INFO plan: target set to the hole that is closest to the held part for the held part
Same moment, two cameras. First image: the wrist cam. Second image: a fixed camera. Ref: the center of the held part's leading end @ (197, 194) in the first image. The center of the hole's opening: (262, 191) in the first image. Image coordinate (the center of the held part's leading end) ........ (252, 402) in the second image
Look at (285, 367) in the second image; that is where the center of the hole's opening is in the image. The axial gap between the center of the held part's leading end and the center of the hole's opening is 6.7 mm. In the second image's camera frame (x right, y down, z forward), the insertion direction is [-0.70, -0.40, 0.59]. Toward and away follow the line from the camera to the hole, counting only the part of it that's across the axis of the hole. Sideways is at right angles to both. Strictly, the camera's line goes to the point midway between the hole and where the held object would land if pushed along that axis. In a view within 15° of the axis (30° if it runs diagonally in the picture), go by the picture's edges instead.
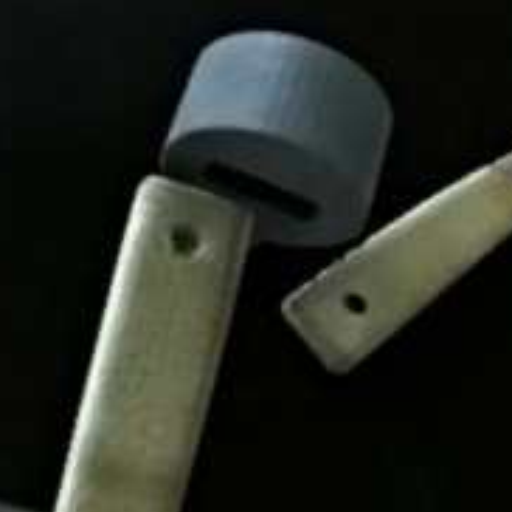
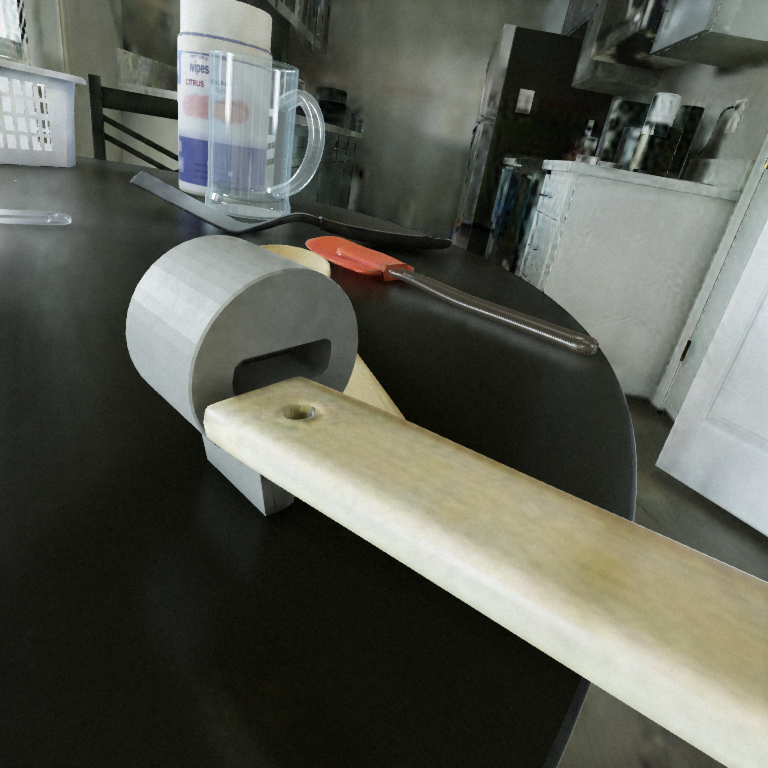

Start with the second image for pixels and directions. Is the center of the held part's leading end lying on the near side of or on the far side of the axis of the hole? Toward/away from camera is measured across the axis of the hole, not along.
Near side
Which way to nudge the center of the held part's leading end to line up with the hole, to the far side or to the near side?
Far side
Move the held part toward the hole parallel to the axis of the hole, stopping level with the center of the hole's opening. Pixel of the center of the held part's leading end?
(235, 389)
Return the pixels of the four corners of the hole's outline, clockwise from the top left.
(231, 361), (332, 336), (329, 372), (232, 402)
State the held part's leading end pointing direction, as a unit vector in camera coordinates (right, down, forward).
[-0.74, -0.31, 0.59]
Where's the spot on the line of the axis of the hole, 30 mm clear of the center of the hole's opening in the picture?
(372, 424)
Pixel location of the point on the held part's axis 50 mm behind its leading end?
(442, 508)
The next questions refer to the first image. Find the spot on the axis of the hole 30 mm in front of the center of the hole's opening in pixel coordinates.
(228, 295)
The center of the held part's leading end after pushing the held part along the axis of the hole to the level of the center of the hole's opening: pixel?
(205, 173)
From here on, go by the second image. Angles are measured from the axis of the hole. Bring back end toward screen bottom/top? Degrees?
Toward screen bottom, 6°
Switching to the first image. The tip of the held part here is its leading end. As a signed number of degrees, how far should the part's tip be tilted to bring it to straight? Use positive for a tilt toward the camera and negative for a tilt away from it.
+5°
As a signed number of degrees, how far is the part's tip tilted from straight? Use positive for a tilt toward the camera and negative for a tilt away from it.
-5°
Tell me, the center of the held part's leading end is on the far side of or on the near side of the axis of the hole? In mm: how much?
Far side, 0.4 mm
